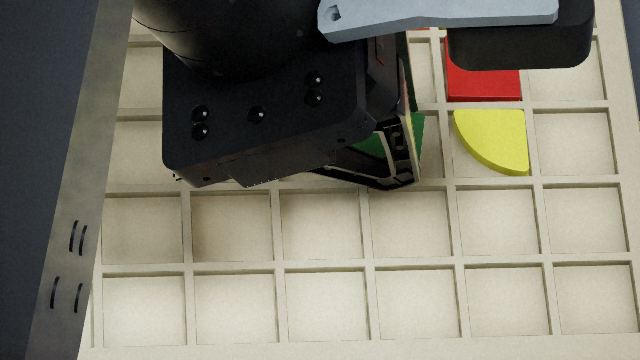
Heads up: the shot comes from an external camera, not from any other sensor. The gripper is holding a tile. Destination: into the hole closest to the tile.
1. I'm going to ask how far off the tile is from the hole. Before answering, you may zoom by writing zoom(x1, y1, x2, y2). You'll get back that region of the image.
zoom(250, 10, 490, 250)
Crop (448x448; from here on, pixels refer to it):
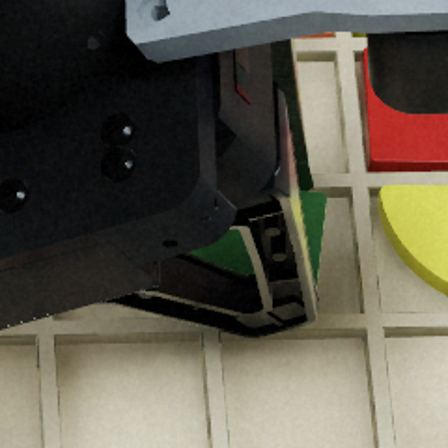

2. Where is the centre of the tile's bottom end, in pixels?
(249, 257)

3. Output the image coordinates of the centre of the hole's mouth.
(285, 251)

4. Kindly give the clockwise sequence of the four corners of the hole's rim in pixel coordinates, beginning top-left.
(207, 190), (350, 187), (364, 313), (218, 316)

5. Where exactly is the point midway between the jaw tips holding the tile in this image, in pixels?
(280, 246)

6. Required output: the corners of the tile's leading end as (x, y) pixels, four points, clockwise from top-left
(187, 189), (325, 206), (311, 327), (171, 309)

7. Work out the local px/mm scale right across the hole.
5.5

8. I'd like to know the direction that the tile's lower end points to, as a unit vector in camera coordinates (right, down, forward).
[-0.04, 0.48, 0.87]

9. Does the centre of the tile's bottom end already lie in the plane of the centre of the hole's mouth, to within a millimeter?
No

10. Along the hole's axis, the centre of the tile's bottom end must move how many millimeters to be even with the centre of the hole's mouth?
5.3 mm

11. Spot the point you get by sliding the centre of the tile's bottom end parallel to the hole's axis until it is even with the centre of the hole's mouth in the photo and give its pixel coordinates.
(246, 272)

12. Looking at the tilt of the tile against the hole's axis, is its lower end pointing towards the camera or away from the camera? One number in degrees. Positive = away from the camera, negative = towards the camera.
1

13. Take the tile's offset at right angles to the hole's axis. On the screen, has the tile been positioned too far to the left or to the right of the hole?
It has been positioned too far to the left.

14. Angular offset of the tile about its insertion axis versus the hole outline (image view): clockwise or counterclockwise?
clockwise

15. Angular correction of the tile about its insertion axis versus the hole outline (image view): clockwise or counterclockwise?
counterclockwise

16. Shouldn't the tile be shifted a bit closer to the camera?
No
